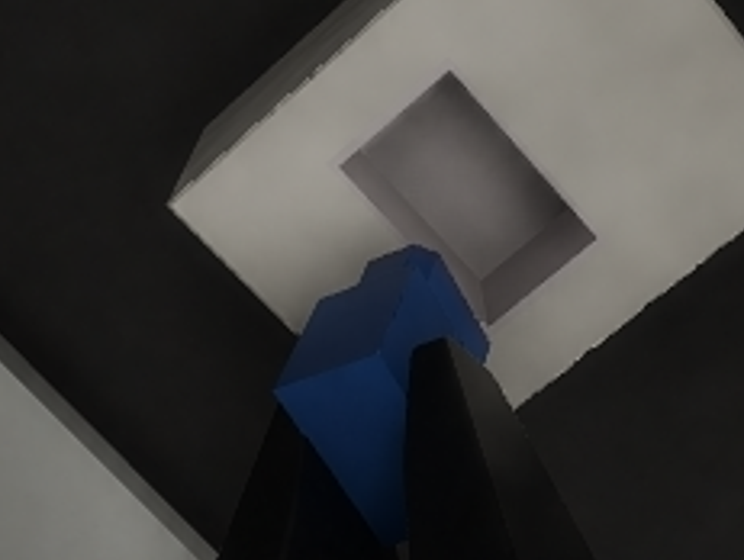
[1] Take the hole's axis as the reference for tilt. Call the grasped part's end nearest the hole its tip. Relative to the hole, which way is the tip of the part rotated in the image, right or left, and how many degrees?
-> Right, 14 degrees
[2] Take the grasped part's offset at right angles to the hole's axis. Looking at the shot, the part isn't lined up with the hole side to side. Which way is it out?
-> Left
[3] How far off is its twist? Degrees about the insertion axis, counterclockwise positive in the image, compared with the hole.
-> -14
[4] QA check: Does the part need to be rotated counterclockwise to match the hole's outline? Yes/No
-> Yes
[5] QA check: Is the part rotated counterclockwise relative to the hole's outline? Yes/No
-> No
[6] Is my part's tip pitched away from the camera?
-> No.
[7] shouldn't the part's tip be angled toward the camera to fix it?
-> no
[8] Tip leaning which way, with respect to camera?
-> Toward the camera.
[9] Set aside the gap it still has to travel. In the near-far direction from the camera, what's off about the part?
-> It's too far from the camera.
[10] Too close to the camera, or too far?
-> Too far.
